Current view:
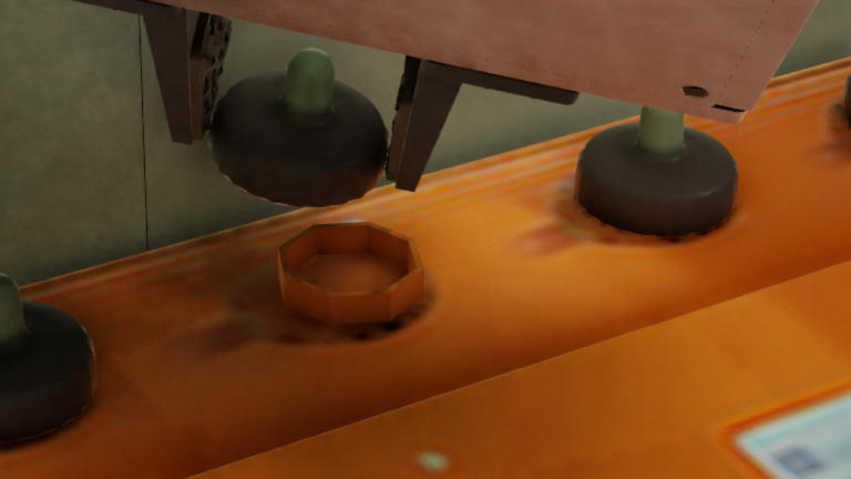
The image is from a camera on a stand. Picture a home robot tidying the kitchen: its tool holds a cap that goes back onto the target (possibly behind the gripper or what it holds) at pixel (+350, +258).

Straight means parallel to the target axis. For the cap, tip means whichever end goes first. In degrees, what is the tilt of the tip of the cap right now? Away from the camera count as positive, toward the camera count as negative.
+6°
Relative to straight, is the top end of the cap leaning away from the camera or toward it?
It leans 6 degrees toward the camera.
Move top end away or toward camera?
away
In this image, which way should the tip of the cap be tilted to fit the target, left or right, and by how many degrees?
Right, 8 degrees
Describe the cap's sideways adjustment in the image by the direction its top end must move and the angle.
Left, 8°
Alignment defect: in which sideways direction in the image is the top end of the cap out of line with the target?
Right
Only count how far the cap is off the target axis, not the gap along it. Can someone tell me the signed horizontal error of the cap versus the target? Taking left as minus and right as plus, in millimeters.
-11.2 mm
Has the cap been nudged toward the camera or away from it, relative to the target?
Away from it
